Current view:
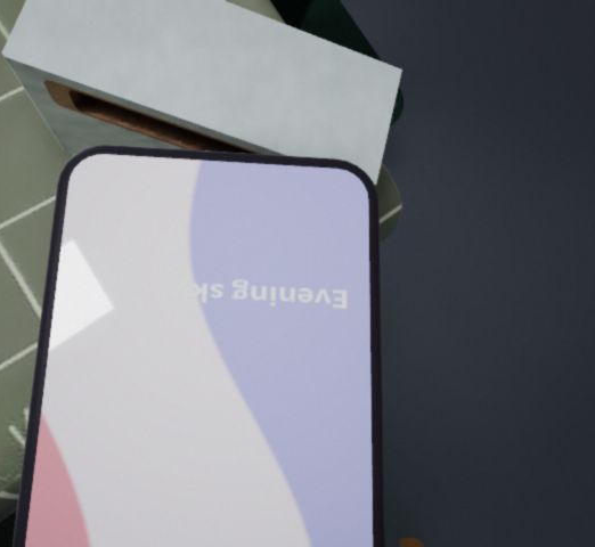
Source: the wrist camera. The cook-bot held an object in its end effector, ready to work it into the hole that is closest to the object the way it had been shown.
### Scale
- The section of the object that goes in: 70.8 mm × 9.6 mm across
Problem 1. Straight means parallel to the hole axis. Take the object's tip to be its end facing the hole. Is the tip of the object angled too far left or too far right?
Too far left
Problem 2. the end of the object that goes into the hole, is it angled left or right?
left
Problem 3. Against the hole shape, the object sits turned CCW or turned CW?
CCW
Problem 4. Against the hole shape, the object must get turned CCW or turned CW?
CW
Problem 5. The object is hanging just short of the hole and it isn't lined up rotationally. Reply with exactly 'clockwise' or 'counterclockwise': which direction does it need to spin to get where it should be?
clockwise
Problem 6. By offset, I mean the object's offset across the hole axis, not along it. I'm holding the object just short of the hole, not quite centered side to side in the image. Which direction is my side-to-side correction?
Leftward.
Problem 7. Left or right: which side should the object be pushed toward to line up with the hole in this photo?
left
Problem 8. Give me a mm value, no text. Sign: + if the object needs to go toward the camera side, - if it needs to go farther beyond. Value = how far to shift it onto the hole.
-28.8
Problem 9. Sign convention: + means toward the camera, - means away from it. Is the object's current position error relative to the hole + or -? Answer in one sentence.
The error is +.
